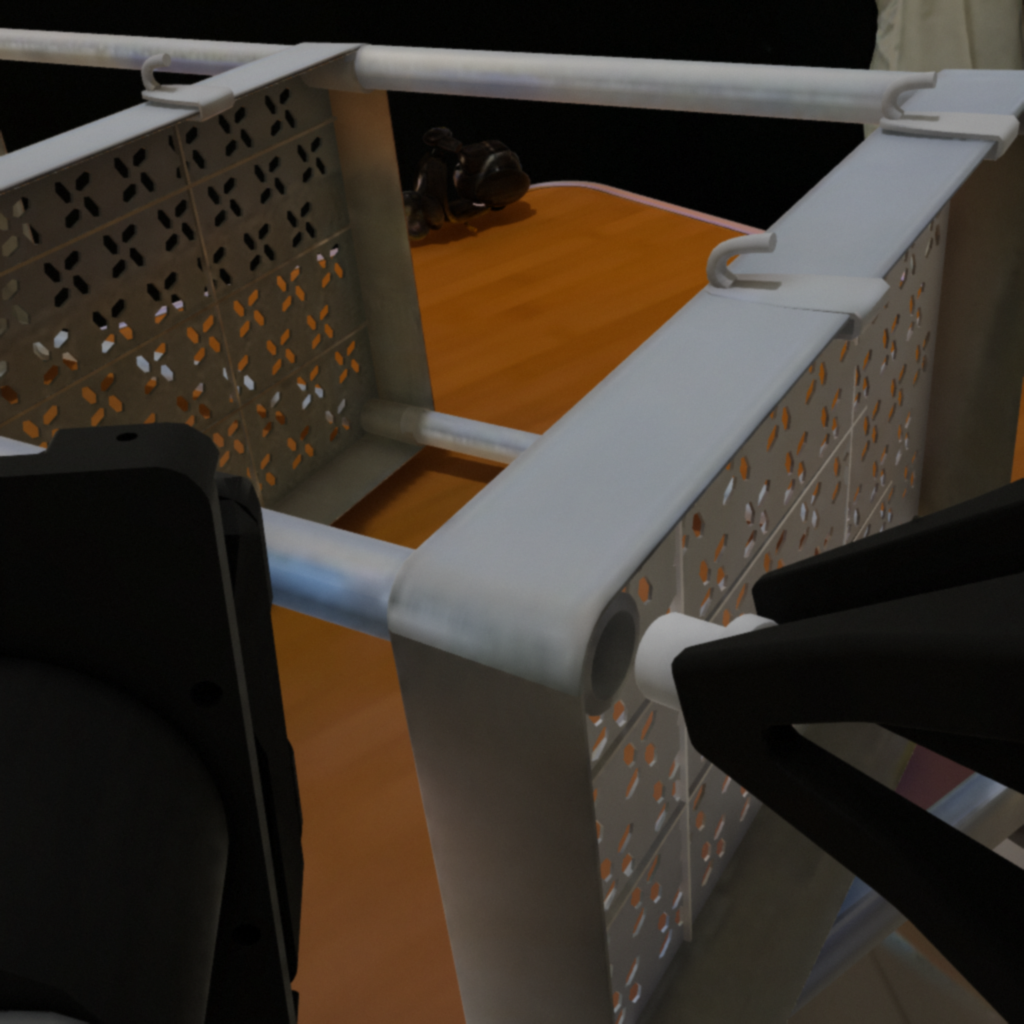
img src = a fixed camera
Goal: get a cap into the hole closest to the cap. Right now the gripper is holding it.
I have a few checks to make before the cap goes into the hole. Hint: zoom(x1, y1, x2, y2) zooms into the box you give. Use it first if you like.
zoom(520, 490, 760, 730)
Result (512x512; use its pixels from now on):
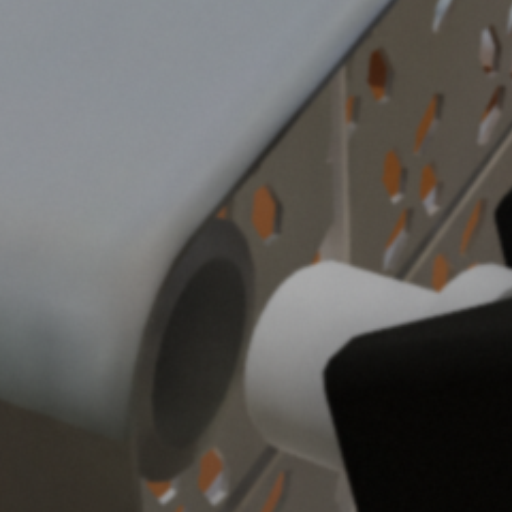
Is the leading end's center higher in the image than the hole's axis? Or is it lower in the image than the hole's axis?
higher
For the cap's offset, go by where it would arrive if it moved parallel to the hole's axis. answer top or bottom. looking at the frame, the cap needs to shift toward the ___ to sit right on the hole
bottom
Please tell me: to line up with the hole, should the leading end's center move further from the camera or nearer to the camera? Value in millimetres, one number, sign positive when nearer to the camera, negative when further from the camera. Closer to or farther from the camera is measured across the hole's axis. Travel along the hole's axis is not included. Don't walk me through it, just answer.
-2.1
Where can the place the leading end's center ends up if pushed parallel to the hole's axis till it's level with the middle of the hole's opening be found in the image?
(195,320)
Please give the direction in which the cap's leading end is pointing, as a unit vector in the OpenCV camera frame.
[-0.75, -0.21, 0.63]
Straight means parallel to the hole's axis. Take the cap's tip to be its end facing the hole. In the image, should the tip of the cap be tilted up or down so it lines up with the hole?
down
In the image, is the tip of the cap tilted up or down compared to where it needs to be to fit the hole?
up
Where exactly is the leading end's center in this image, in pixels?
(297,351)
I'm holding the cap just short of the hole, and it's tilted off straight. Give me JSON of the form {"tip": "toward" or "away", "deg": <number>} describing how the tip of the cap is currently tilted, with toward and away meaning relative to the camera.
{"tip": "away", "deg": 11}
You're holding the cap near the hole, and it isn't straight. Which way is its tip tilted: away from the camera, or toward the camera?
away
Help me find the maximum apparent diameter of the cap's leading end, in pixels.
195 px
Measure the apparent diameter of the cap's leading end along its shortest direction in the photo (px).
101 px
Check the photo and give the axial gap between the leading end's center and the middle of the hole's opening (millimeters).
7.6 mm
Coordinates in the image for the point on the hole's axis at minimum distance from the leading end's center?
(299,383)
